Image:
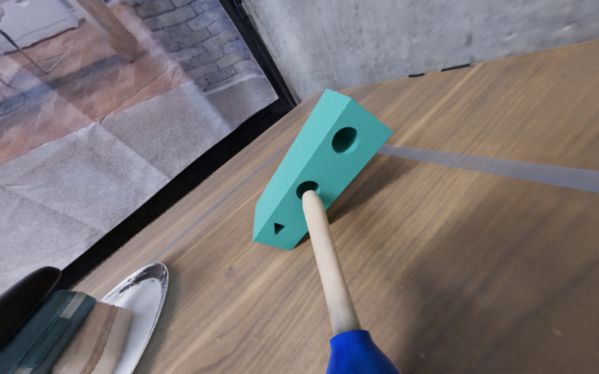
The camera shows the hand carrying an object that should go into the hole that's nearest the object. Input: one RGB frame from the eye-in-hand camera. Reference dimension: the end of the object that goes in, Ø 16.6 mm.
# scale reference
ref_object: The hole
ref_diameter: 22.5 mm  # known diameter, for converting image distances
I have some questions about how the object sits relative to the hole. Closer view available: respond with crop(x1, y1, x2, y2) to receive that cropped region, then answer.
crop(260, 160, 360, 260)
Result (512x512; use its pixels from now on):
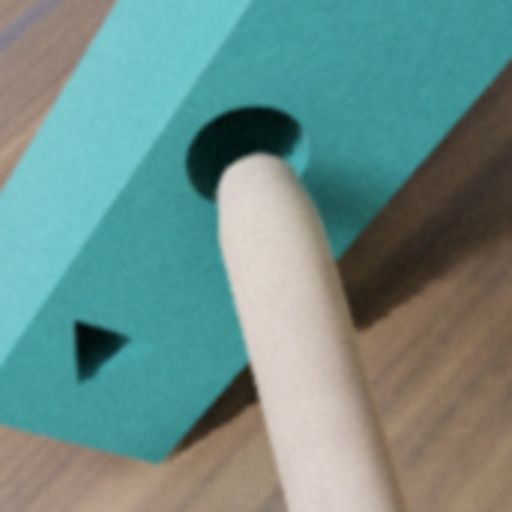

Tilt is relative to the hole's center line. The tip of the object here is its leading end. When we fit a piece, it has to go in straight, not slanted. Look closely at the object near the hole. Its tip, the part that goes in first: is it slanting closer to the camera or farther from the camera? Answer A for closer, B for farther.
B

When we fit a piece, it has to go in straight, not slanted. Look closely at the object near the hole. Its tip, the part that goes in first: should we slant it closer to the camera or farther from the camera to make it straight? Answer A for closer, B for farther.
A

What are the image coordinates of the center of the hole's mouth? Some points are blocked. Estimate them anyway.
(248,159)

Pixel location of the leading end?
(255,179)

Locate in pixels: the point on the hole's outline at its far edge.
(262,204)

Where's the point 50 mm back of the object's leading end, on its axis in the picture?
(321,411)

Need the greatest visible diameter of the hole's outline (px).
126 px

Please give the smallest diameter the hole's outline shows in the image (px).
99 px

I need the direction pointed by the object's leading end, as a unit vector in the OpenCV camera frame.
[-0.12, -0.55, 0.83]

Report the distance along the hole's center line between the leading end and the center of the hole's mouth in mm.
6.0 mm

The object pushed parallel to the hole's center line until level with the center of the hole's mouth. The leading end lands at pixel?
(249,159)
